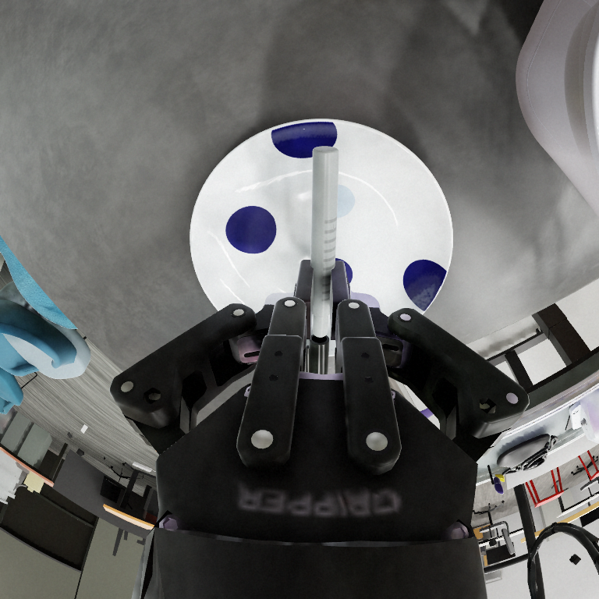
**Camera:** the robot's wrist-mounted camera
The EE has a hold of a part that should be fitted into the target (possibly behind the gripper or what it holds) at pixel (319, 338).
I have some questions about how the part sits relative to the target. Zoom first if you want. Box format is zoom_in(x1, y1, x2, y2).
zoom_in(260, 260, 360, 360)
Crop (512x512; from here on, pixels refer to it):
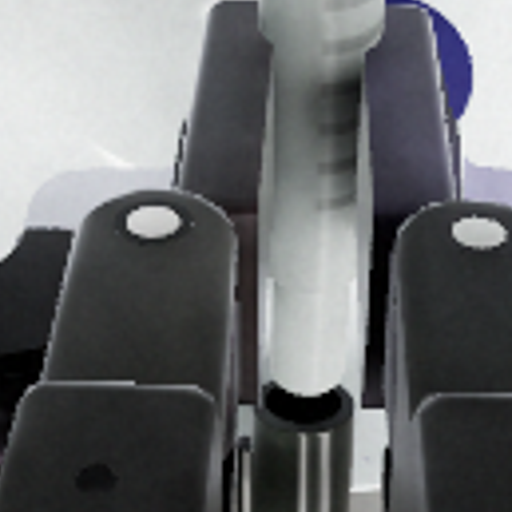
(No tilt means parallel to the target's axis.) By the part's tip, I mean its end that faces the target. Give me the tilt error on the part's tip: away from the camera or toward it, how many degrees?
Away from the camera, 16°
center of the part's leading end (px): (307, 366)
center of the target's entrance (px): (303, 401)
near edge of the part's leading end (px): (305, 395)
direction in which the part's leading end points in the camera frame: [0.02, 0.73, 0.68]
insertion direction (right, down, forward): [0.00, 0.89, 0.45]
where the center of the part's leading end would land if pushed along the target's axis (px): (305, 402)
